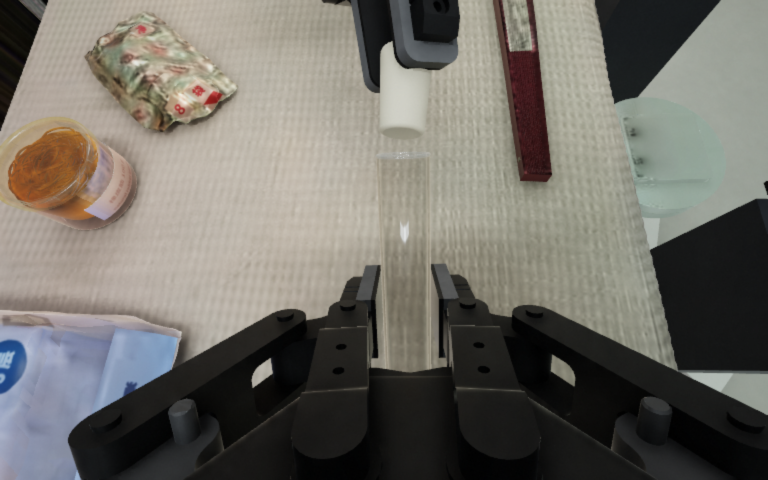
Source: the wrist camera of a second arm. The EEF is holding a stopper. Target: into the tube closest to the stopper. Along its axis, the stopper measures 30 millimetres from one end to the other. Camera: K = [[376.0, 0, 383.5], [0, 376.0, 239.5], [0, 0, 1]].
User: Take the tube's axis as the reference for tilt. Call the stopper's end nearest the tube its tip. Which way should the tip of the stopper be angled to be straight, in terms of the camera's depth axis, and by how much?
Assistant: Away from the camera, 19°
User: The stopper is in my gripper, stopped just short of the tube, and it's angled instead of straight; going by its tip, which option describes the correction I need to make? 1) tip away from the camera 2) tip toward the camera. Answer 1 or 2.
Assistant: 1
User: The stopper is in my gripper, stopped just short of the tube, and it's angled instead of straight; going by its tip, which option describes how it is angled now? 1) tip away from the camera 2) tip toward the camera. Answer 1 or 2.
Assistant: 2
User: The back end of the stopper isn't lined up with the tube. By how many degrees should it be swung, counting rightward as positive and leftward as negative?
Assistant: -5°
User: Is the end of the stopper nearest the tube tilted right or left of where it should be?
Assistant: left
